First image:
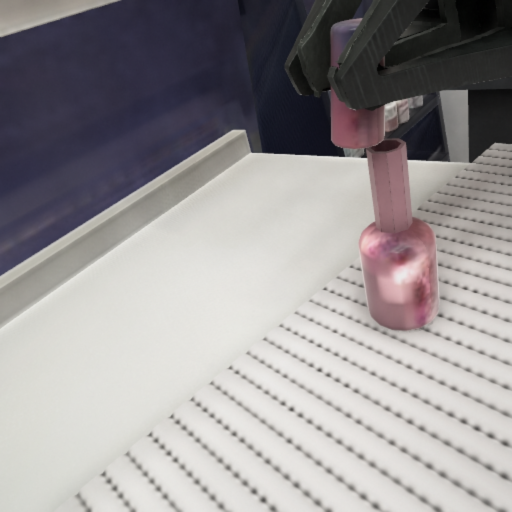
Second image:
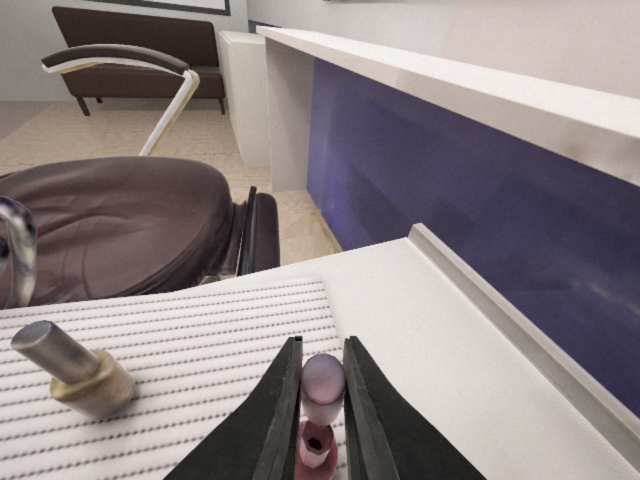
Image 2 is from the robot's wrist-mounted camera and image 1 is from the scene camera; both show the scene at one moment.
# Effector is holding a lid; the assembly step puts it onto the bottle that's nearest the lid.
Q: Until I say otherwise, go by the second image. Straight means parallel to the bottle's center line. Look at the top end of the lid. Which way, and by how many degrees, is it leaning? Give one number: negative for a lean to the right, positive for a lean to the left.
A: +4°

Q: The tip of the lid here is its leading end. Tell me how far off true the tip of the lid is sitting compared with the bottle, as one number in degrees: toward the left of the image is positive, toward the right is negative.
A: -4°

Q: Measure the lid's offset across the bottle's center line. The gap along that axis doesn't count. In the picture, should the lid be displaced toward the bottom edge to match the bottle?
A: Yes

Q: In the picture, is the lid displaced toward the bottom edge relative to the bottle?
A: No

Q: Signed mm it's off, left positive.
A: -1.0 mm

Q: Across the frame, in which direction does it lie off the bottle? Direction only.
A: right

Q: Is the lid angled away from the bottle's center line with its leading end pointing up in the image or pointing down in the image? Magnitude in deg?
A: Up, 6 degrees

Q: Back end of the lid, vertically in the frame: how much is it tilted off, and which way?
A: 6°, down

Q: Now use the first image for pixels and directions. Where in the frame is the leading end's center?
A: [357, 140]

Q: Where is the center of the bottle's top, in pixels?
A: [385, 145]

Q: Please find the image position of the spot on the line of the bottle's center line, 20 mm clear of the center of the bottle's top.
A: [379, 83]

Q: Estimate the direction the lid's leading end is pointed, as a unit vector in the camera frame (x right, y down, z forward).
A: [0.12, 0.83, 0.54]

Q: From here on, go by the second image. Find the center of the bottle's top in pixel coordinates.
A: [318, 434]

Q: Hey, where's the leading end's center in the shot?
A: [321, 401]

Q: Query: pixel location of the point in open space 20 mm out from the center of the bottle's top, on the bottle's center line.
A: [322, 420]

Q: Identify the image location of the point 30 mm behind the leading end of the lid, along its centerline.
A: [323, 380]

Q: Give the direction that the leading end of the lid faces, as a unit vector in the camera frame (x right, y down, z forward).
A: [-0.01, 0.69, 0.73]

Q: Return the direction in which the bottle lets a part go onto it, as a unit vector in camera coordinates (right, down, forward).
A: [-0.09, 0.75, 0.65]

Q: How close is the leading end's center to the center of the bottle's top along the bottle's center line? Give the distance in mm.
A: 5.5 mm

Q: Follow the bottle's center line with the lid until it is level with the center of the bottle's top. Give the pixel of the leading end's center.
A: [320, 405]

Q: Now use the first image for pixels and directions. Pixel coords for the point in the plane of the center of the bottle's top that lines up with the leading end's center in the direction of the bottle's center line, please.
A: [360, 156]
